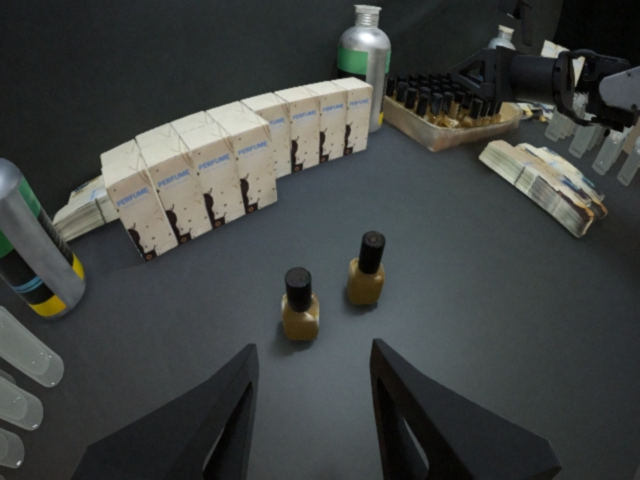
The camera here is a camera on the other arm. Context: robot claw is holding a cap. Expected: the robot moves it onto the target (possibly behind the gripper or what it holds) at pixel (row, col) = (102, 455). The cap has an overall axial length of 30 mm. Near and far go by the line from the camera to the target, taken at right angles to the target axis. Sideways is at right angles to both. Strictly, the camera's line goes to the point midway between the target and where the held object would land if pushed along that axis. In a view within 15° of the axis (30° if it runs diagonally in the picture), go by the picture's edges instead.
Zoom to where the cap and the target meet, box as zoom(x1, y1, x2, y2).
zoom(430, 40, 530, 140)
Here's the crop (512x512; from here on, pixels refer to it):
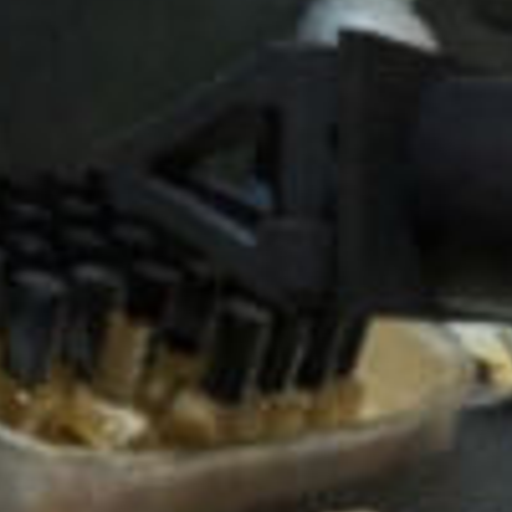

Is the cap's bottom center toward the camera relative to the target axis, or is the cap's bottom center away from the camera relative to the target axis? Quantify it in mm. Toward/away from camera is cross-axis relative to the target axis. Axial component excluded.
Can't tell exactly from this view: somewhere between 13.0 mm toward and 7.0 mm away. A closer look or another angle would help.

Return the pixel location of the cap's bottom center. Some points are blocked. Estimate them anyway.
x=153, y=226

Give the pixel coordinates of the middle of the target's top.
x=131, y=320

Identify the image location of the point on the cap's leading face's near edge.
x=152, y=229

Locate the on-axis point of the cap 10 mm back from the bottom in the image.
x=159, y=192

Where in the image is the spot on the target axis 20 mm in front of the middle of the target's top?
x=146, y=256

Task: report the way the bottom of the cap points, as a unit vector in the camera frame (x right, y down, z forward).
[-0.03, 0.76, 0.65]

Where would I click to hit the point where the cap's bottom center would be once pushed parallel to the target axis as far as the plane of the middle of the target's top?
x=130, y=320
